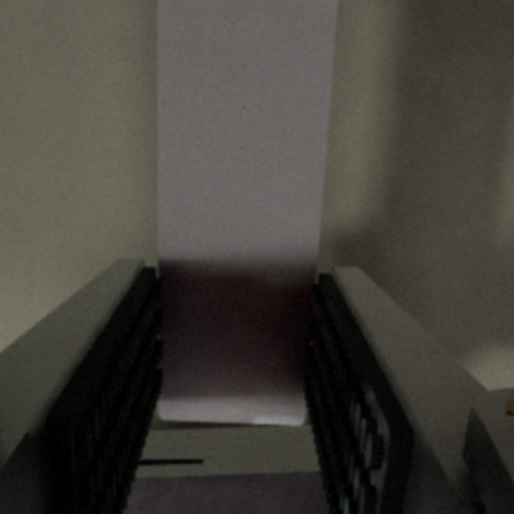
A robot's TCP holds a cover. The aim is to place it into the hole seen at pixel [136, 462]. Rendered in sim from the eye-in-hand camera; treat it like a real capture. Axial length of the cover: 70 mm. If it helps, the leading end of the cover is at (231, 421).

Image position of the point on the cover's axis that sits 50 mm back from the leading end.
(244, 87)

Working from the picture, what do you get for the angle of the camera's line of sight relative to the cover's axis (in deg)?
77°

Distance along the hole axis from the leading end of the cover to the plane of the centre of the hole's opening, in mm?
9.7 mm

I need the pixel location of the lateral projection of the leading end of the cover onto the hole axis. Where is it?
(131, 412)

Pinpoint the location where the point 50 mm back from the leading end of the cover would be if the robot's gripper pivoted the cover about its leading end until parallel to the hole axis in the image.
(216, 87)

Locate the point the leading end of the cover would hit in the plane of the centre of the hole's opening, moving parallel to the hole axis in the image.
(234, 475)

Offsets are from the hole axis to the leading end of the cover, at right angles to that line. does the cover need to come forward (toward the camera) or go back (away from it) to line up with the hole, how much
back, 12.5 mm

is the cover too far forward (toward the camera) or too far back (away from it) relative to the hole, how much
too far forward, 12.5 mm

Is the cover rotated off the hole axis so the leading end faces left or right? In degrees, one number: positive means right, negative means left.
-5

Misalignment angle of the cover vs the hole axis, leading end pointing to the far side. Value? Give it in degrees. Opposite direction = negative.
0
